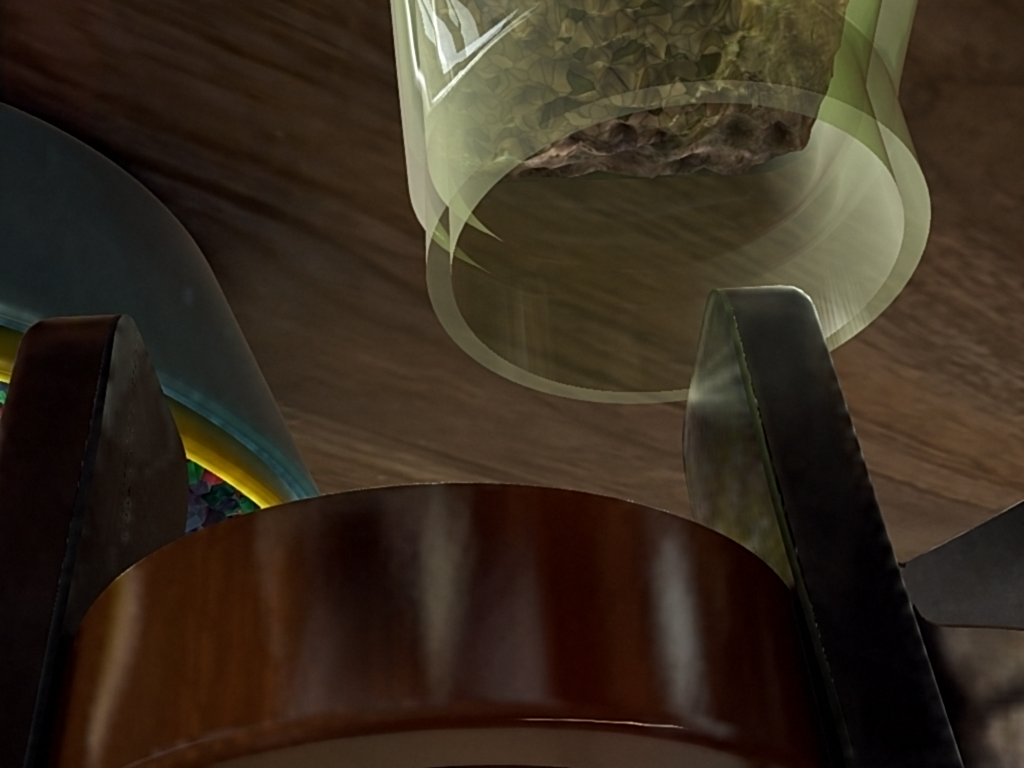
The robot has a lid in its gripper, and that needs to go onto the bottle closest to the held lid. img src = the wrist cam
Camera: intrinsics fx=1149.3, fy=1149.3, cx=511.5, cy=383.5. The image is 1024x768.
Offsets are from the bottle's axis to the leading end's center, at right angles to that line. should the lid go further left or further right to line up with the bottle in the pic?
further right

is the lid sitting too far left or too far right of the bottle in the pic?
too far left

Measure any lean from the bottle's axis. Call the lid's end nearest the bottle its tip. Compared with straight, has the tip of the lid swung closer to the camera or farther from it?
farther

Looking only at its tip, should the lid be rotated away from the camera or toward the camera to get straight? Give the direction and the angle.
Toward the camera, 5°
